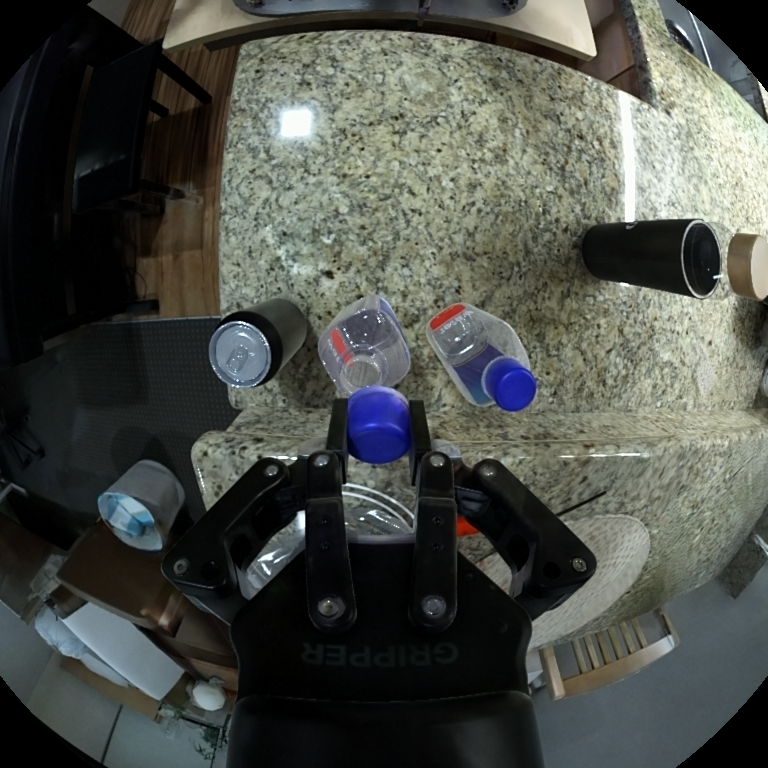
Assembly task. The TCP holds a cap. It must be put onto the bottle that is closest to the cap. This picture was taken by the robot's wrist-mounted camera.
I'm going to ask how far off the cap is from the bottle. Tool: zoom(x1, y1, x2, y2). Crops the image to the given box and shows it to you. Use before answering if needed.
zoom(310, 340, 440, 470)
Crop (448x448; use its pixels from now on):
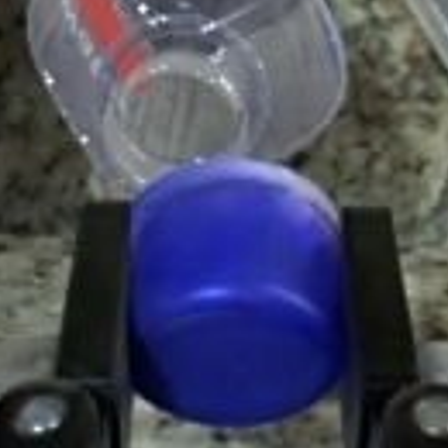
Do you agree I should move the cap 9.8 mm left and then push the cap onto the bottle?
Not yet. Swing the cap's rear end 22° towards the camera, pivoting on its leading end. Then make that move, and guide it straight on.
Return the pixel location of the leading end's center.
[232, 237]
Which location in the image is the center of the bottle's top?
[175, 134]
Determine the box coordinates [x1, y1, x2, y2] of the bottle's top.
[102, 62, 249, 202]
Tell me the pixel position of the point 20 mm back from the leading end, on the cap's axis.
[232, 351]
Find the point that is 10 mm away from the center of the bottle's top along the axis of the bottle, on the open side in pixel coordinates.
[172, 154]
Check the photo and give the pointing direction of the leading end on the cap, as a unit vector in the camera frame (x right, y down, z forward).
[-0.02, -0.67, 0.74]
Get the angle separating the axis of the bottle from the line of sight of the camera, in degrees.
20°
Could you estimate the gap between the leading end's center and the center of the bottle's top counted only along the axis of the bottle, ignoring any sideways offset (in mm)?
39.2 mm
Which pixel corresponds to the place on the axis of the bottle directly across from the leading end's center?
[162, 228]
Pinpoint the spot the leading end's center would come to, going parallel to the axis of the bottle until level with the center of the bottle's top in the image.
[232, 142]
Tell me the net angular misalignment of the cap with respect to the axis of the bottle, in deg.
22°
